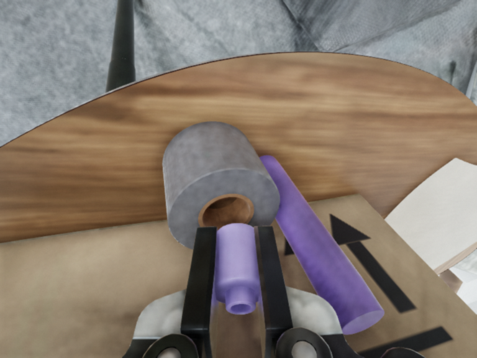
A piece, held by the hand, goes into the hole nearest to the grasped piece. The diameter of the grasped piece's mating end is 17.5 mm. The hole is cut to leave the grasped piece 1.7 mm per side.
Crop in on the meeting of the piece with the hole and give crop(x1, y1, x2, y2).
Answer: crop(110, 118, 350, 358)
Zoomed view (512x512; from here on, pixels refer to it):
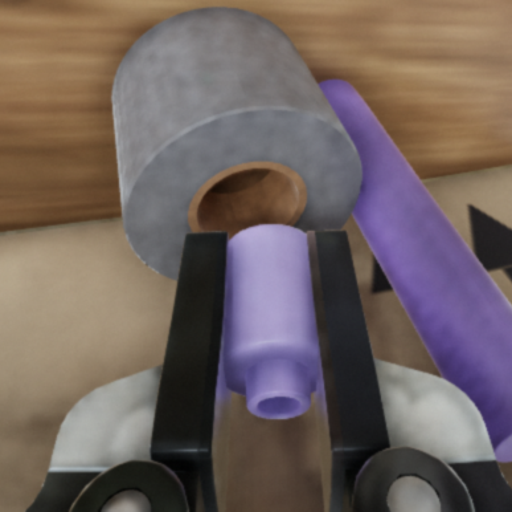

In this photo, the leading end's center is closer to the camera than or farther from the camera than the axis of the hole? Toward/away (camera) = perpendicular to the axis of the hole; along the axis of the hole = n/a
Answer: Closer

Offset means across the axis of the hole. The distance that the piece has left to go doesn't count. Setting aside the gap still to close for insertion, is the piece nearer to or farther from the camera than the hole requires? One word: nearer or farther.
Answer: nearer

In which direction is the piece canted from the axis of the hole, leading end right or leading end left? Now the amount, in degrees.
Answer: Right, 14°

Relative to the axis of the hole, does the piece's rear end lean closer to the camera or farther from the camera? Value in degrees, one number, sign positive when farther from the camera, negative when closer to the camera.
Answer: 1

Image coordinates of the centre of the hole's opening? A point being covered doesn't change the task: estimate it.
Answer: [248, 208]

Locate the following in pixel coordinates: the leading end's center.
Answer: [270, 251]

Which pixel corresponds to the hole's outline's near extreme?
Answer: [236, 172]

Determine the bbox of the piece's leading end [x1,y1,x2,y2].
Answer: [223, 221, 316, 278]

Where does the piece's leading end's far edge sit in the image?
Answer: [279, 277]

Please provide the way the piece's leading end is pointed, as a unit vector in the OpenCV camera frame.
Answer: [-0.03, -0.67, 0.74]

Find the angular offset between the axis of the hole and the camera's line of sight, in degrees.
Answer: 47°

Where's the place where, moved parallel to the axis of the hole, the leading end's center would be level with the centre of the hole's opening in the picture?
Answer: [248, 187]
